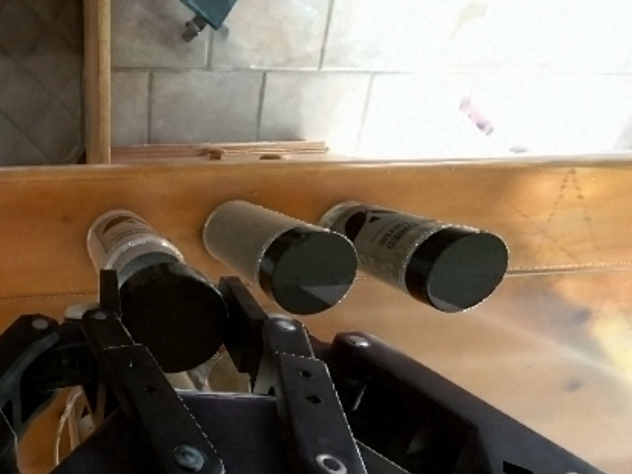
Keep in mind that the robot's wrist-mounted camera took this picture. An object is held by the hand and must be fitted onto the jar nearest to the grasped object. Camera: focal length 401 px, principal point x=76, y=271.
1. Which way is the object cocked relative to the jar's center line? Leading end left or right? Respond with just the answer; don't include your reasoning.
right
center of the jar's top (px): x=152, y=289
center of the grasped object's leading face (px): x=165, y=311
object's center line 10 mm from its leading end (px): x=169, y=324
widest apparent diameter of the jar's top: 85 px
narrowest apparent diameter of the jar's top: 75 px
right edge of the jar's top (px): x=193, y=287
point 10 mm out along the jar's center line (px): x=158, y=297
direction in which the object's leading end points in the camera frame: [0.05, -0.40, 0.91]
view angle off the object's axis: 31°
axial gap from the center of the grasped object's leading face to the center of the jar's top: 27 mm
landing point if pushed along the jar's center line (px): x=148, y=286
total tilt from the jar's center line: 9°
